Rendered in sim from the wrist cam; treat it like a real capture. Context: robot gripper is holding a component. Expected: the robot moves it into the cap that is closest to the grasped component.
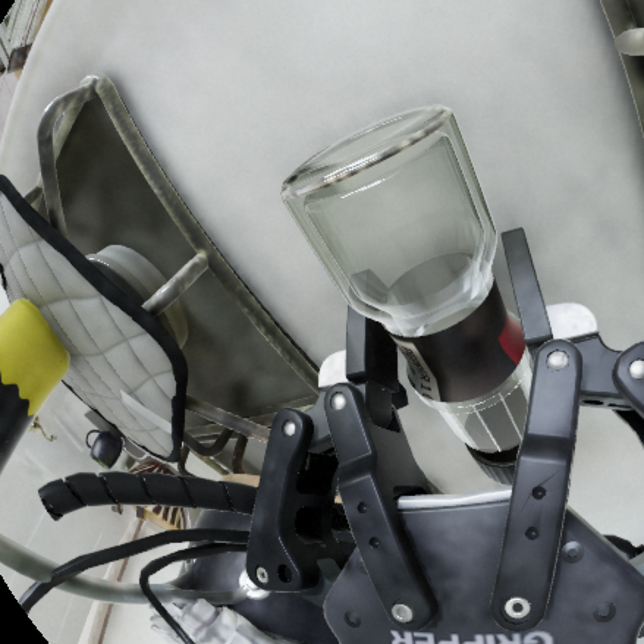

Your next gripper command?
Swing the component's back end 2.7 degrees away from the viewer, pivoting on its leading end. Shift the component 2.4 mm to the right and 2.1 mm away from the viewer. Then guide it straight in.
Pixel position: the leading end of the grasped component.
[497, 413]
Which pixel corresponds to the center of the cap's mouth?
[508, 423]
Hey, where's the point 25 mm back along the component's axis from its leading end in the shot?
[479, 379]
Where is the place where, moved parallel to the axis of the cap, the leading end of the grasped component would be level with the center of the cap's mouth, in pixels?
[505, 429]
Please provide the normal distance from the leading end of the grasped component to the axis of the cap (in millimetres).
3.2
